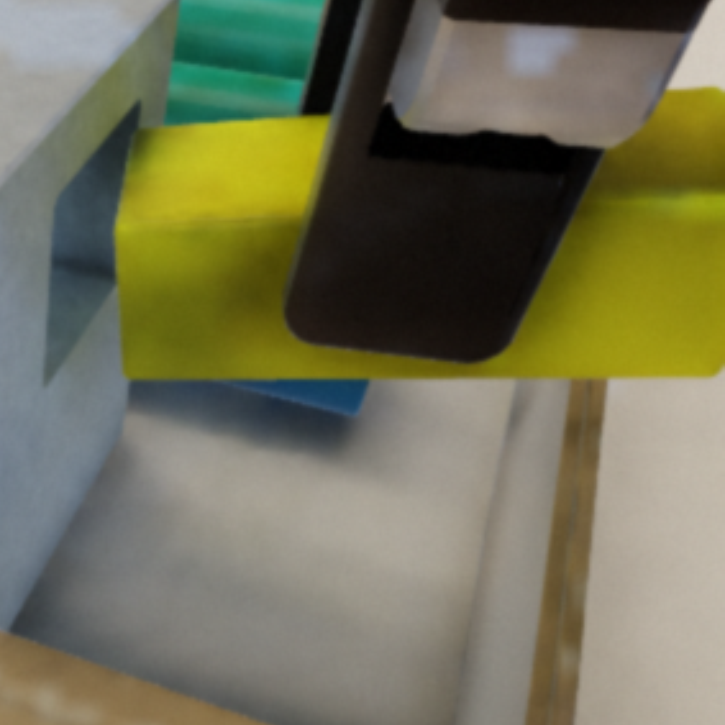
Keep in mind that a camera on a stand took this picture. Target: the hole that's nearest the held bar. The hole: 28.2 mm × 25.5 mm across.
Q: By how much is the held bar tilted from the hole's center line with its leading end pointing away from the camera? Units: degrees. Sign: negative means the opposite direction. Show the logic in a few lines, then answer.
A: If it were straight, the held bar would be seen about 77° from end-on
It's seen about 84° from end-on
Its tail end leans 84 - 77 = 7° further from the camera, so its leading end points nearer to the camera
Answer: -7
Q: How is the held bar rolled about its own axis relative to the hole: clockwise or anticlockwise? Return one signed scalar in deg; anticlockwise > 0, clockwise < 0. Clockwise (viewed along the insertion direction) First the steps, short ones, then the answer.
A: Across its leading end, its midline runs from [122, 172] to [130, 326]
Matched to the hole, that would run from [123, 171] to [129, 327]
So it's rolled about 2° anticlockwise
Answer: 2
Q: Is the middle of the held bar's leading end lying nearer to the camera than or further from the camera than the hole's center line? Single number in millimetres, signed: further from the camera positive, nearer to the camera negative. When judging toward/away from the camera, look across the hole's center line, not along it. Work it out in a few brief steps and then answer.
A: Leading end at [126, 253], hole at [92, 244]
Gap along the axis ≈ 4.4 mm
Pushed straight in, it lands at [92, 246]
Its miss has a component of 0.3 px further from the camera
Scale that way ≈ 2.19 px/mm
Offset = 0.3 / 2.19 = 0.1 mm
Answer: 0.1
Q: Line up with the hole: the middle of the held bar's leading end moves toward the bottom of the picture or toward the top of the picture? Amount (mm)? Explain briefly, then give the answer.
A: Leading end at [126, 253], hole at [92, 244]
Gap along the axis ≈ 4.4 mm
Pushed straight in, it lands at [92, 246]
Its miss has a component of 1.8 px toward the bottom of the picture
Scale that way ≈ 8.59 px/mm
Offset = 1.8 / 8.59 = 0.2 mm
Answer: up, 0.2 mm
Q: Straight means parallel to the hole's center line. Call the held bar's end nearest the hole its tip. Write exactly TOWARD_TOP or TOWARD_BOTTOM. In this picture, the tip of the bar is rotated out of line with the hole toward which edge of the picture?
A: TOWARD_BOTTOM
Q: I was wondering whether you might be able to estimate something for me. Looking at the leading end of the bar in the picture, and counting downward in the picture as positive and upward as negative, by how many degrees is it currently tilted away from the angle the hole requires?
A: +14°
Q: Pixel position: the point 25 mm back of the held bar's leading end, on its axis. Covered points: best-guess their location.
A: [352, 245]
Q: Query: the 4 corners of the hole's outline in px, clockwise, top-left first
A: [142, 94], [121, 277], [42, 393], [54, 200]
